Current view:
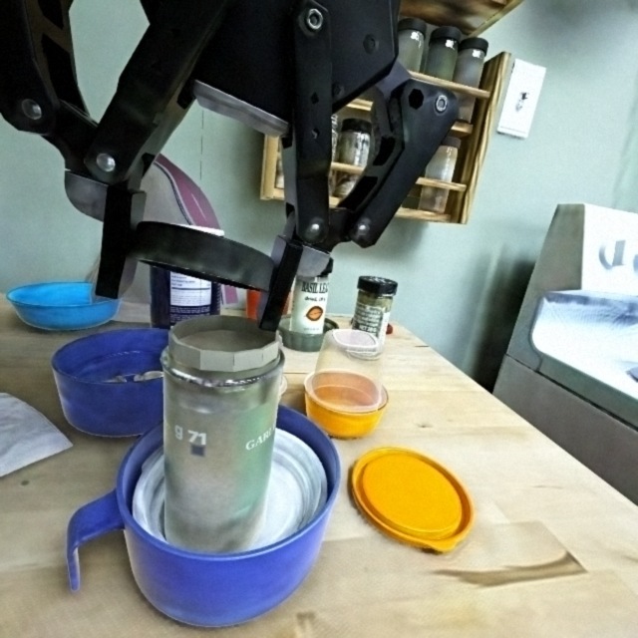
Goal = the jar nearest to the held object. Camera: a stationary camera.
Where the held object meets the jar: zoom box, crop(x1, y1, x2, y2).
crop(50, 140, 370, 460)
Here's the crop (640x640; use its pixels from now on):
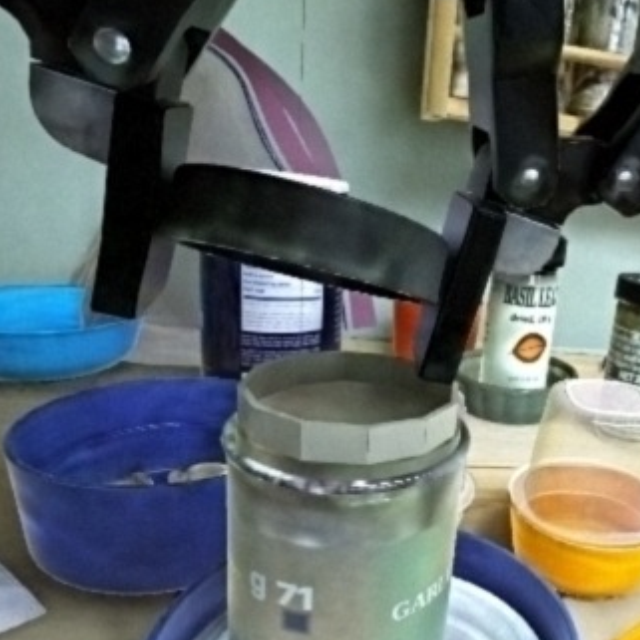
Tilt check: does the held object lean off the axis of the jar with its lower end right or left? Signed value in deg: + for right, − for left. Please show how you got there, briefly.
Lower end at (306, 274)
10 mm back along its center line: (318, 223)
If it were straight, that would be at (308, 221)
The difference has a component of 10.0 px right
At about 5.64 px/mm, that's 10.0 / 5.64 = 1.8 mm
Its top leans asin(1.8 / 10) = 10° that way, so its lower end points left
So: -10
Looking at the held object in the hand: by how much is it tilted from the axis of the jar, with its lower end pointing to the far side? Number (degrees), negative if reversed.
-15
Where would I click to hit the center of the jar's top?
(355, 383)
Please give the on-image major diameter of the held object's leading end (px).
286
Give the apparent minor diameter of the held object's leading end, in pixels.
15
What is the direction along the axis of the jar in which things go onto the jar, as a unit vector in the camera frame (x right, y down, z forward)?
[-0.13, 0.95, 0.29]
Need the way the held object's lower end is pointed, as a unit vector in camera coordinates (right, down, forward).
[-0.22, 0.97, -0.01]
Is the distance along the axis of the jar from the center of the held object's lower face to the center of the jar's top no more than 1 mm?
No
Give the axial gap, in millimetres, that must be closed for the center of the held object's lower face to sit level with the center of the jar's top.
22.2 mm
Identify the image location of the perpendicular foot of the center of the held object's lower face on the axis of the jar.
(360, 277)
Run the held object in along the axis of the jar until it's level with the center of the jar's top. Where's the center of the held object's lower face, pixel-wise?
(303, 383)
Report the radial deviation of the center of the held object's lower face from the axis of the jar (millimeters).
9.9
